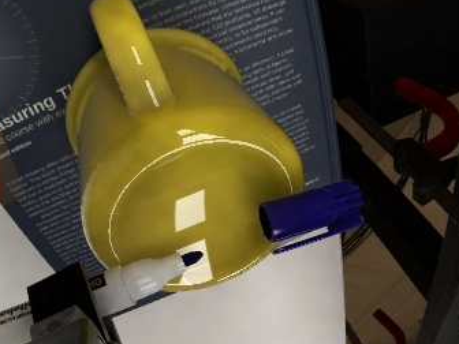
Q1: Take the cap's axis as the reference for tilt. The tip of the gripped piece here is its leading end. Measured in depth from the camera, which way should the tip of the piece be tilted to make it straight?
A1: Away from the camera
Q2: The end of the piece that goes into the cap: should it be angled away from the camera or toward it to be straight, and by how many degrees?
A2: Away from the camera, 3°
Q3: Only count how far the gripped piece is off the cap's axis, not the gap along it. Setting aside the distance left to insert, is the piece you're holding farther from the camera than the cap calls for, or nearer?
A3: Nearer
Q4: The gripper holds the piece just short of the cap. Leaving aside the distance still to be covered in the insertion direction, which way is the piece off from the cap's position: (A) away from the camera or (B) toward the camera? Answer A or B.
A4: B
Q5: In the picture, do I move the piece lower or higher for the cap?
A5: Move it higher in the picture.
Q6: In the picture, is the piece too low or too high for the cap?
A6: It's too low in the picture.
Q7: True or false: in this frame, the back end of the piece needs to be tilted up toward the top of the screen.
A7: True
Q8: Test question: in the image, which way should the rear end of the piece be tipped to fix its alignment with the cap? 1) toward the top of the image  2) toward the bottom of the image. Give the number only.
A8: 1
